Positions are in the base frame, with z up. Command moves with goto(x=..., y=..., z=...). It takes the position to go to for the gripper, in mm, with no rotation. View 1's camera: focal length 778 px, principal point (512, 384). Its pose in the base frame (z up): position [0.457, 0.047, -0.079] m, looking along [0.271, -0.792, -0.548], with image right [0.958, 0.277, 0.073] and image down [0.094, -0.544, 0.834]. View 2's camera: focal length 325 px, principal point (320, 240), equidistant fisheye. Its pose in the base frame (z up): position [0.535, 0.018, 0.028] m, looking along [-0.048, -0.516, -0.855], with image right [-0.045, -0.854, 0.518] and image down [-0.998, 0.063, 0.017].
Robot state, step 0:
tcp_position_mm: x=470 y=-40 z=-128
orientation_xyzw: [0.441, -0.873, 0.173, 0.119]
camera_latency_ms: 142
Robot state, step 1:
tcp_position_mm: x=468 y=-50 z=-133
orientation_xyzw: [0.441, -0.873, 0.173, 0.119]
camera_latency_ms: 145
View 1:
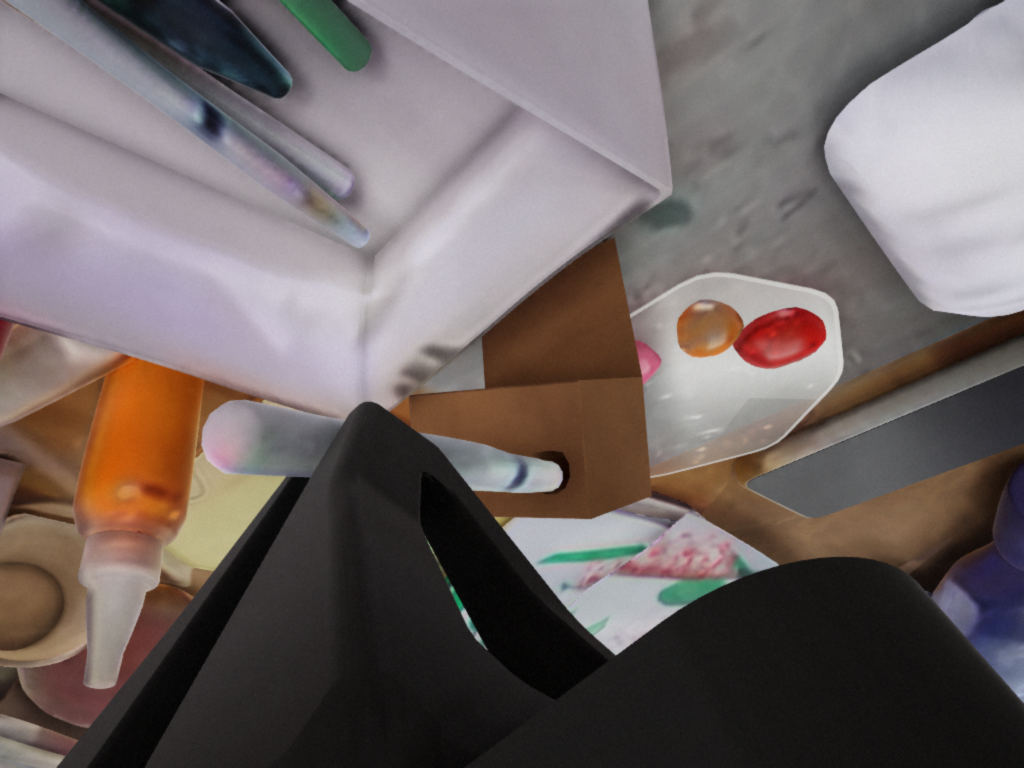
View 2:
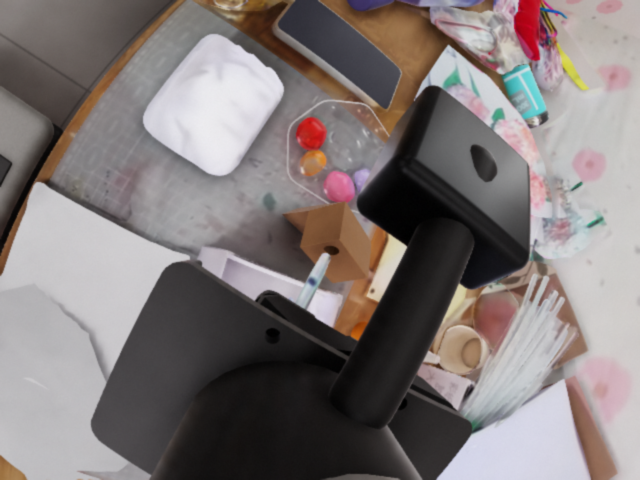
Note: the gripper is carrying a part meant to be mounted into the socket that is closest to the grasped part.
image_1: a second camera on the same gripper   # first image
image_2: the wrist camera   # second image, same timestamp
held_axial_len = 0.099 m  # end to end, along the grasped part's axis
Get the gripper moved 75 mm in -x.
goto(x=393, y=-50, z=-133)
